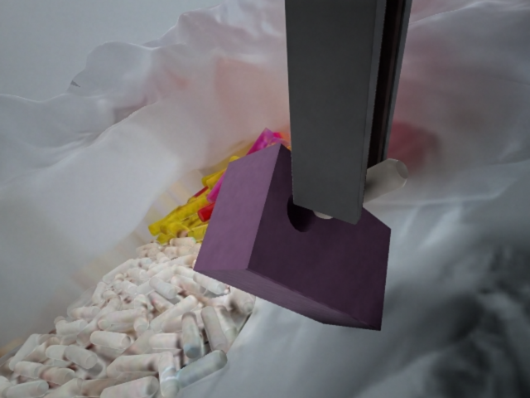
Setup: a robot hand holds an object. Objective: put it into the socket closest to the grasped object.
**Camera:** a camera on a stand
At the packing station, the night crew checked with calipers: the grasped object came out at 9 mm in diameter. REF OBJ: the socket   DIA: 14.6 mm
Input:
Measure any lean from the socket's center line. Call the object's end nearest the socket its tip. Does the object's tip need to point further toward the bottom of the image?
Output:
No

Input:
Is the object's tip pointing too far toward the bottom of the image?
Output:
Yes

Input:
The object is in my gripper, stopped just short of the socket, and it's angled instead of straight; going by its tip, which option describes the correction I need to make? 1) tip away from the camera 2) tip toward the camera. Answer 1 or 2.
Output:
2

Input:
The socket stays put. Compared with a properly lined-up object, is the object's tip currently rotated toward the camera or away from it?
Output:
The tip is rotated 4.5° away from the camera.
